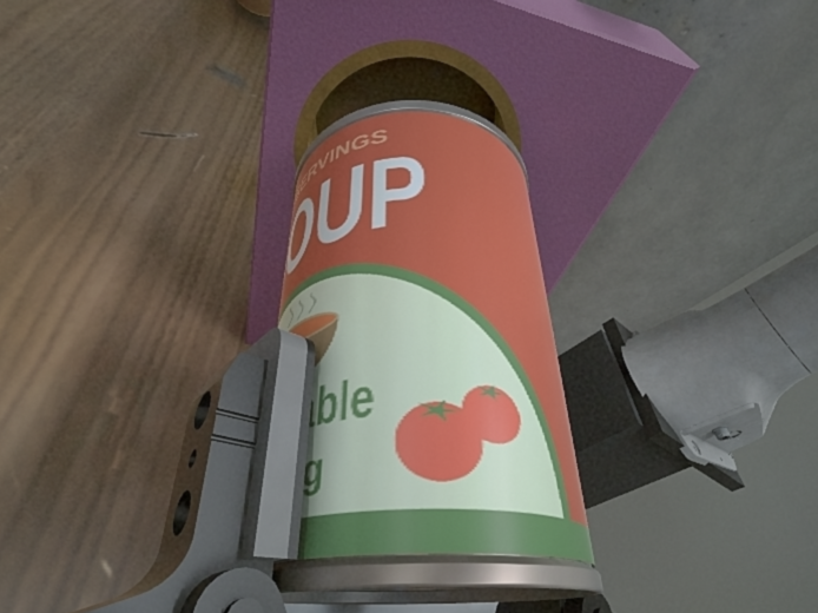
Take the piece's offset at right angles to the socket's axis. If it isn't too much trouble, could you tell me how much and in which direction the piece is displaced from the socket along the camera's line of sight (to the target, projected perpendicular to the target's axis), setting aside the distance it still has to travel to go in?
4.9 mm toward the camera
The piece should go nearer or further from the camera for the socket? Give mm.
Further, 4.9 mm.
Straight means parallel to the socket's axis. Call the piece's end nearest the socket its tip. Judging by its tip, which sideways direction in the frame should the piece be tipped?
Left
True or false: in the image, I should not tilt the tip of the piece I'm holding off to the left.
False
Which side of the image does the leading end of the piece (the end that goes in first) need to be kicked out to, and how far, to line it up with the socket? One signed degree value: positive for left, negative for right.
2°
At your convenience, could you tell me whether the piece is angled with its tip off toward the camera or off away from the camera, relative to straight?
Toward
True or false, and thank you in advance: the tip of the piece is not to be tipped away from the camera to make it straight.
False
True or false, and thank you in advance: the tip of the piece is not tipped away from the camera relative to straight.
True
